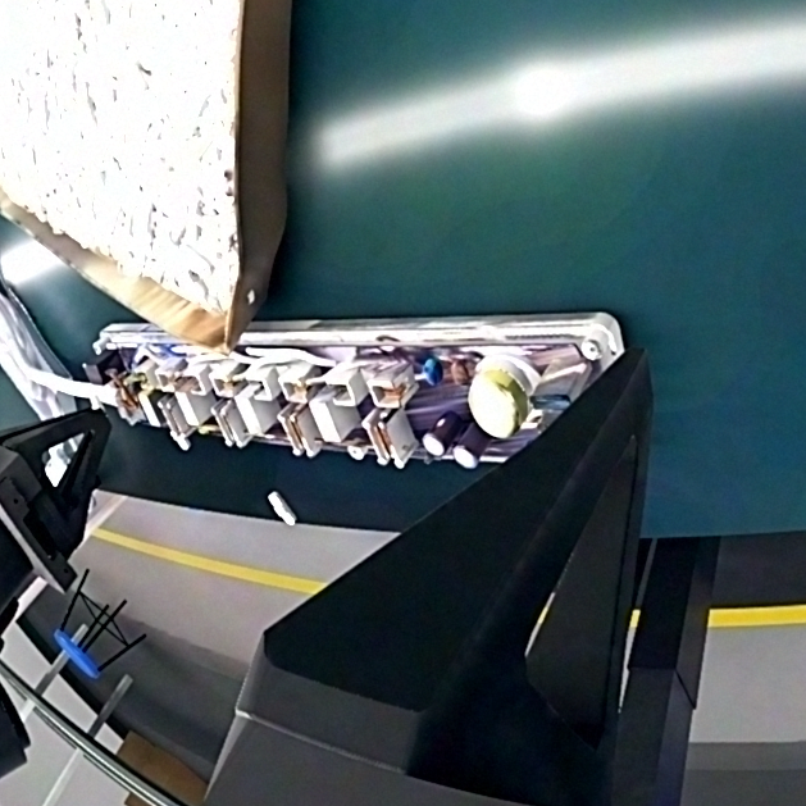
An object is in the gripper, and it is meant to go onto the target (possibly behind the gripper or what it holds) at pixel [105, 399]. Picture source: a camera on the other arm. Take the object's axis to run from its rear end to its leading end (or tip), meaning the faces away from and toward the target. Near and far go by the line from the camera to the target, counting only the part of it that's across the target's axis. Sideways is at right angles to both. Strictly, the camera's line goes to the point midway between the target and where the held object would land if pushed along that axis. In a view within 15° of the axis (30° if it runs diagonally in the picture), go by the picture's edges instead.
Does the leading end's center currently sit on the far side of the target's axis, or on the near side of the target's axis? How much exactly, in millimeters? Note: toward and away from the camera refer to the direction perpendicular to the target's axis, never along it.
Can't tell exactly from this view: probably between 3.0 mm to the near side and 7.0 mm to the far side. I'd look again from closer, or from another side.

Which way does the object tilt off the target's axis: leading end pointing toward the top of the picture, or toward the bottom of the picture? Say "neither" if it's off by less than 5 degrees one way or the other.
neither

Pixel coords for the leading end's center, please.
(101, 408)

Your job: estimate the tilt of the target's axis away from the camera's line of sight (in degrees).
68 degrees

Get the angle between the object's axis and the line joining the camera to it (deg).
68 degrees

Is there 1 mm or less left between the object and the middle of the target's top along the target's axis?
No

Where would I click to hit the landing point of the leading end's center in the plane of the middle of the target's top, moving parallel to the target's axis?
(106, 404)
